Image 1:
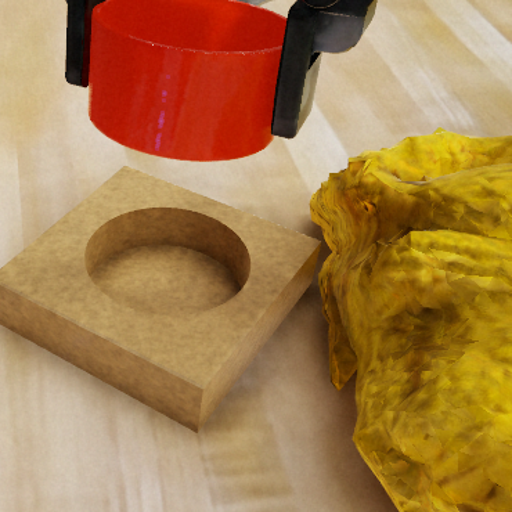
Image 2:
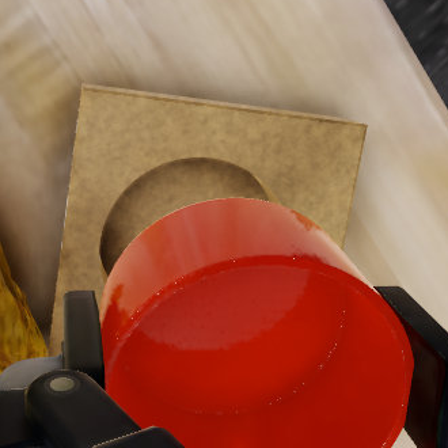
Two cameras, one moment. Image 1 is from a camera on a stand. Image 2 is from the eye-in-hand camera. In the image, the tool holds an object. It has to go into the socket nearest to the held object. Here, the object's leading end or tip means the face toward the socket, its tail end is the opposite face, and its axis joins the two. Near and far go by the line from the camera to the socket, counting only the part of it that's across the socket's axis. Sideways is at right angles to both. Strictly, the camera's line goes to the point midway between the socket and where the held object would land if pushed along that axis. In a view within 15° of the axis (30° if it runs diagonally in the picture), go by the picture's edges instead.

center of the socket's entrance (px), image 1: (166, 257)
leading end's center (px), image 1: (180, 123)
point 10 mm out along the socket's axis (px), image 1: (168, 236)
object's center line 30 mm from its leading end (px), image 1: (194, 29)
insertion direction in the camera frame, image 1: [0.02, 0.74, 0.67]
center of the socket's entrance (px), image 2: (196, 252)
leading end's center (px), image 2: (225, 311)
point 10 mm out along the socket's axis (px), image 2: (201, 262)
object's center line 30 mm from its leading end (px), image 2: (253, 389)
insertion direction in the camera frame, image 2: [-0.04, -0.18, 0.98]
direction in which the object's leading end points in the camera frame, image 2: [-0.03, -0.35, 0.94]
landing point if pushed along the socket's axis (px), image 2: (188, 243)
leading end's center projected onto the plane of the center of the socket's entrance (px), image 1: (169, 264)
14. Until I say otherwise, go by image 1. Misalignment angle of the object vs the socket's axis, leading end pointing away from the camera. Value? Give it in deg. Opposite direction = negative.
-9
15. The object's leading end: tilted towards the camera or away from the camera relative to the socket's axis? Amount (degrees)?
towards, 9 deg
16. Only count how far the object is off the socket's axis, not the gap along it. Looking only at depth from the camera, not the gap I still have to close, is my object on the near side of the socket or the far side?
It's on the near side.
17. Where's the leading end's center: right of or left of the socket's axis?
right
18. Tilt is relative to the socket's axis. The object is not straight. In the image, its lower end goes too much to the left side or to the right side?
left
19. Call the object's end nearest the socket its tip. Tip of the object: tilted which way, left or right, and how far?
4° to the left
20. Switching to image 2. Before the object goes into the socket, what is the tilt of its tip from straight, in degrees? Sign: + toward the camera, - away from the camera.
+8°
